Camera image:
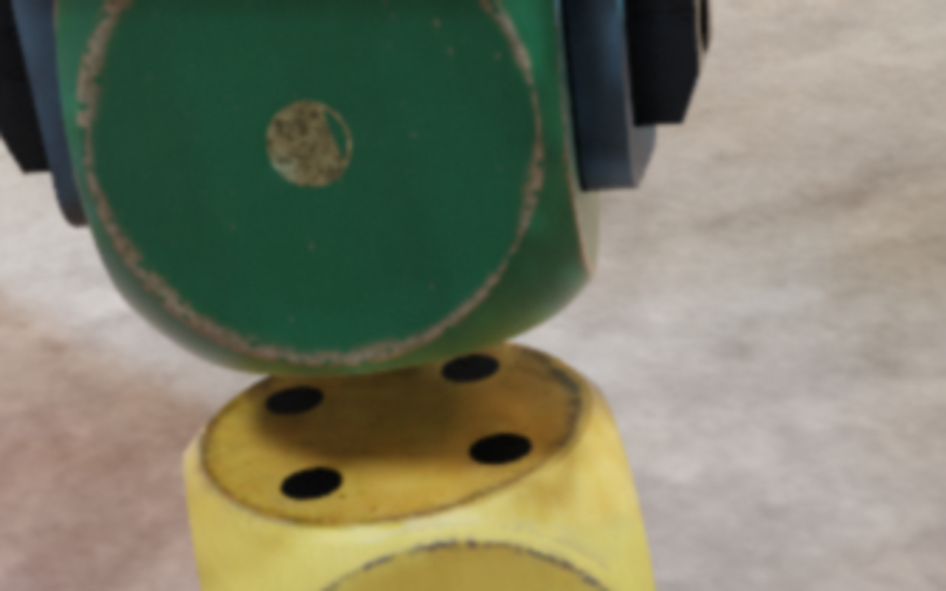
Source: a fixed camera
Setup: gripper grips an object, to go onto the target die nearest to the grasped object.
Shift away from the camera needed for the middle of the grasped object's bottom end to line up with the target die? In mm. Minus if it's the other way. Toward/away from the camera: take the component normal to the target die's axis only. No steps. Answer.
-5.6

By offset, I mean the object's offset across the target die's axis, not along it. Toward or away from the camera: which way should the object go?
Toward the camera

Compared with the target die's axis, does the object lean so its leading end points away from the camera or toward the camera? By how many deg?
Toward, 5 deg

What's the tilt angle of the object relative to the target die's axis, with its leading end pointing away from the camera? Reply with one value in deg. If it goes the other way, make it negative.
-5

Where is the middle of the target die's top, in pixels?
[393, 423]

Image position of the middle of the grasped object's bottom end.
[380, 302]

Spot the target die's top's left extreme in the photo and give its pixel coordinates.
[185, 456]

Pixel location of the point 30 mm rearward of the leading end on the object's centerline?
[340, 31]

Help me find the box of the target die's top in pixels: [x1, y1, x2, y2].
[186, 330, 602, 532]

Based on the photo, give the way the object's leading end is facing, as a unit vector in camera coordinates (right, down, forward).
[0.13, 0.87, 0.48]

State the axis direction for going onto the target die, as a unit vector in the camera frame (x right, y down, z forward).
[0.13, 0.82, 0.56]

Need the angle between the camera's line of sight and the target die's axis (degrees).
63 deg

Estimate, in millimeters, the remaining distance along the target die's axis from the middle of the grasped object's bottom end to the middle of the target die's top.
12.4 mm

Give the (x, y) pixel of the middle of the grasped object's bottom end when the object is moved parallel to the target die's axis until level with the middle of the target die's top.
[396, 401]

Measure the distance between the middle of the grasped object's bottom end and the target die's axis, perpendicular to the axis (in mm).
5.7 mm
